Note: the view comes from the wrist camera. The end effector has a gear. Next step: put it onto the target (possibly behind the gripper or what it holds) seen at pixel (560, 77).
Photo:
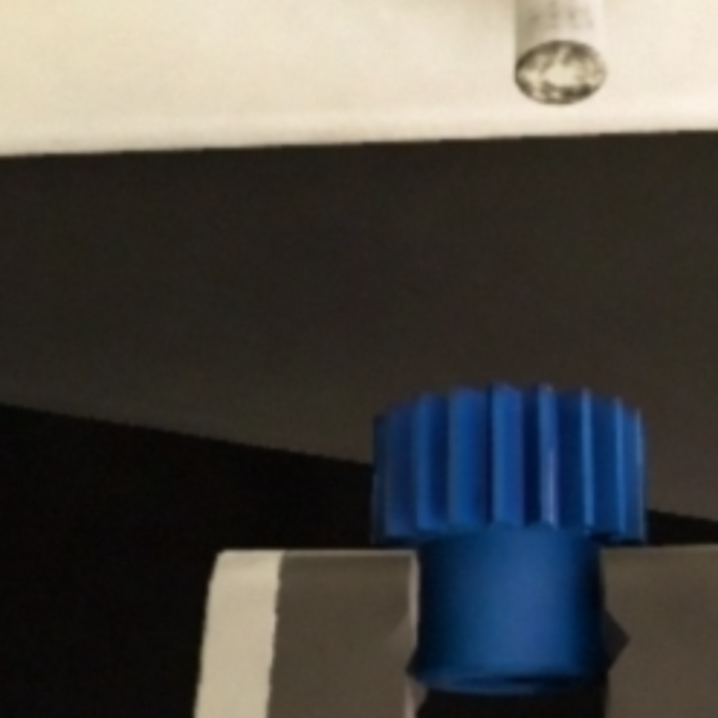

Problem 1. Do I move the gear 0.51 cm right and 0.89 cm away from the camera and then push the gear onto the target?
No. That move goes the wrong way. Swing the gear's rear end 9° toward the camera, pivoting on its leading end. Shift the gear 0.51 cm right and 0.89 cm toward the camera. Then guide it straight on.
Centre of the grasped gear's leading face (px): x=508, y=425
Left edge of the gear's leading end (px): x=374, y=427
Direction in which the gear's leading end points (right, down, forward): [0.00, -0.96, 0.27]
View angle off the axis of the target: 50°
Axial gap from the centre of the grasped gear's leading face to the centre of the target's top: 2.77 cm
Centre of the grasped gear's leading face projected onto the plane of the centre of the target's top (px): x=502, y=147
